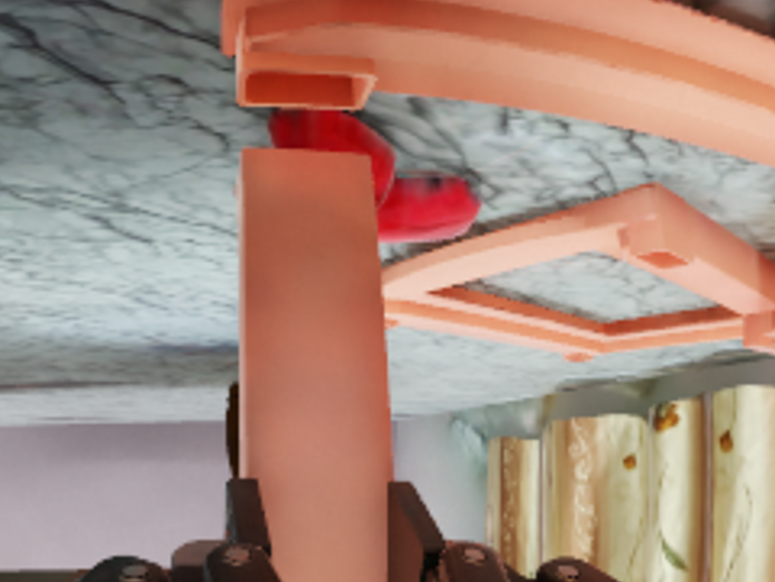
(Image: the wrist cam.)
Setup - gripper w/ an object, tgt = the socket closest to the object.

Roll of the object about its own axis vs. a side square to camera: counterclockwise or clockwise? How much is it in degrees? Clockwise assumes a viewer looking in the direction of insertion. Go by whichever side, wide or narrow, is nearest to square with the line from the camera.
Clockwise, 10 degrees
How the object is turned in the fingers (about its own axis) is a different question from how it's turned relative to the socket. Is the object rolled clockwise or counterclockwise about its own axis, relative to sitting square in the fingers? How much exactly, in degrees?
0 degrees
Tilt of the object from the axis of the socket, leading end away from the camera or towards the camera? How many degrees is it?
Away, 10 degrees
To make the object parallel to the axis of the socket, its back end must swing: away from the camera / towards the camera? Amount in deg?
Away, 10 degrees
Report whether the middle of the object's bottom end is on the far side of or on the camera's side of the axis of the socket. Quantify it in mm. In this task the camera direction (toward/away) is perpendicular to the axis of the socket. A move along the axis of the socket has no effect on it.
Camera's side, 7 mm
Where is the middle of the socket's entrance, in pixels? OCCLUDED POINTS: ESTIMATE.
(305, 89)
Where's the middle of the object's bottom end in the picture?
(302, 169)
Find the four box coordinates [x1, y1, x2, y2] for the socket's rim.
[243, 71, 367, 106]
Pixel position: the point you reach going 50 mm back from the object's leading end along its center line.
(310, 331)
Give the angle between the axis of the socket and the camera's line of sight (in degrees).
60 degrees
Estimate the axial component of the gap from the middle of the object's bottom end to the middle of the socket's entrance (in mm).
31 mm
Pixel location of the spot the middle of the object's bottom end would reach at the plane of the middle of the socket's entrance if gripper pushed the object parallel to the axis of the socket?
(297, 78)
